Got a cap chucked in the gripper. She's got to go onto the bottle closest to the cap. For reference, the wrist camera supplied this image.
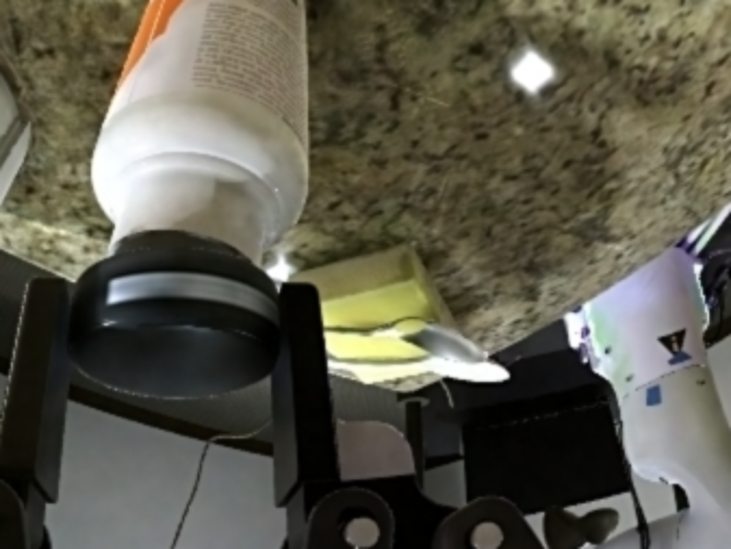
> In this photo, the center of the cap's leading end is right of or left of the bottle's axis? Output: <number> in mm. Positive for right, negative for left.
-0.3

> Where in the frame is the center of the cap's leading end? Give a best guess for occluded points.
(175, 301)

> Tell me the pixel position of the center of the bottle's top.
(181, 275)

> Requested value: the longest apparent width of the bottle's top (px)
155 px

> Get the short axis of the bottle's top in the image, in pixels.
80 px

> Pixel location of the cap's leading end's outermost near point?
(185, 245)

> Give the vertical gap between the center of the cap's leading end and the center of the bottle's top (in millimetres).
6.4 mm

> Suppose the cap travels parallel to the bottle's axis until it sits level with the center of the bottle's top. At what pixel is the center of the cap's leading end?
(180, 274)
